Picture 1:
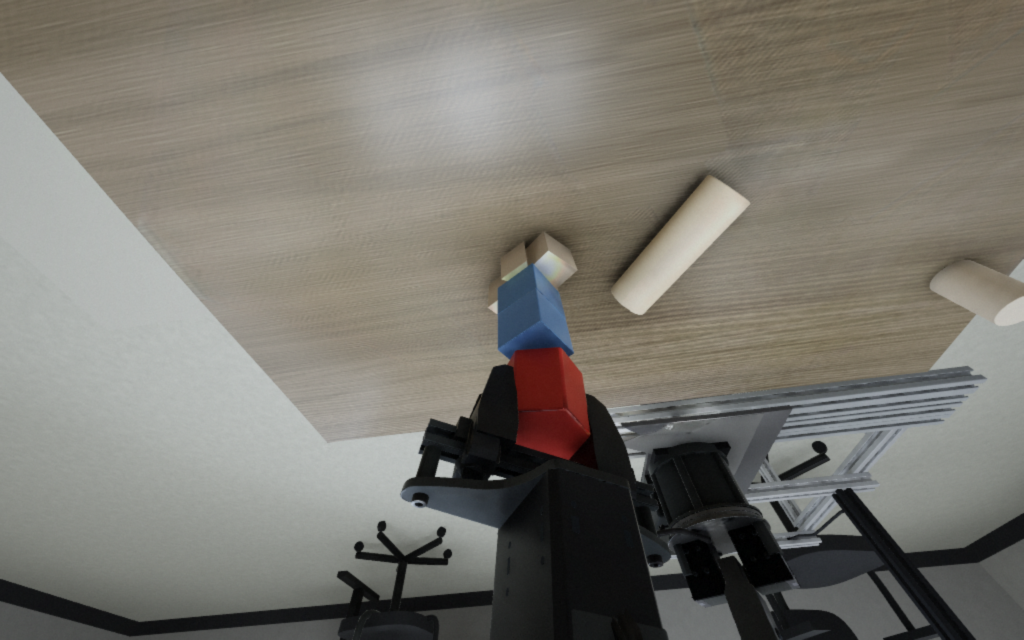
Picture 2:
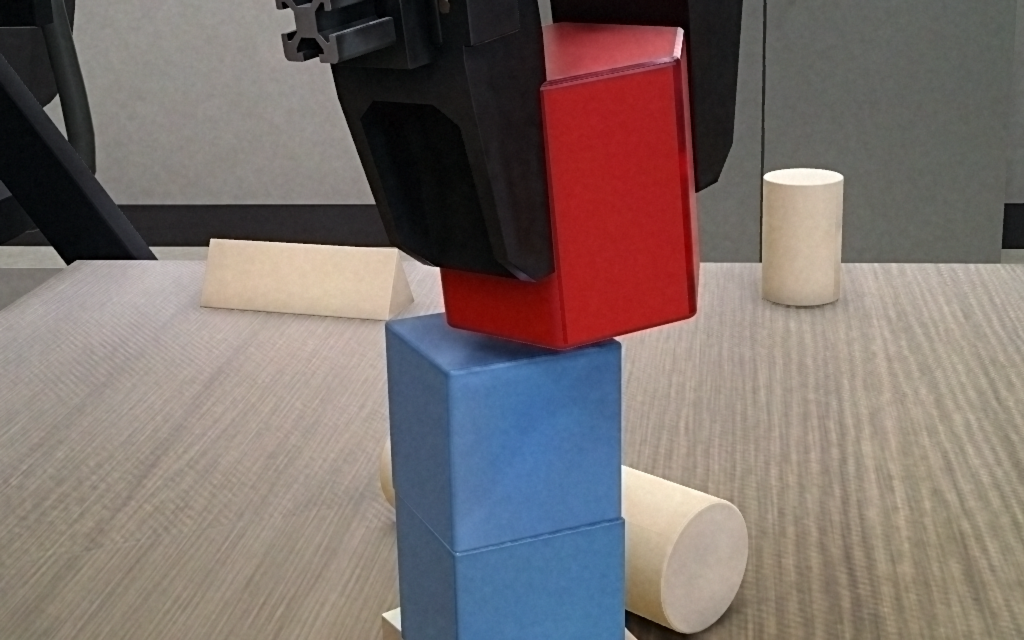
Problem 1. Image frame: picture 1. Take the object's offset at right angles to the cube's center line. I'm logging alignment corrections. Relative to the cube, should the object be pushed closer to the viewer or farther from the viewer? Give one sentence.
It should be pushed closer to the viewer.

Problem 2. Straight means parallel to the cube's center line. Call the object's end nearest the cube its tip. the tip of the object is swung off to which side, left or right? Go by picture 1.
right

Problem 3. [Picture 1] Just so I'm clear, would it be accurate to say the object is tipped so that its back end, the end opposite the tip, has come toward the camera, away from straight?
Yes
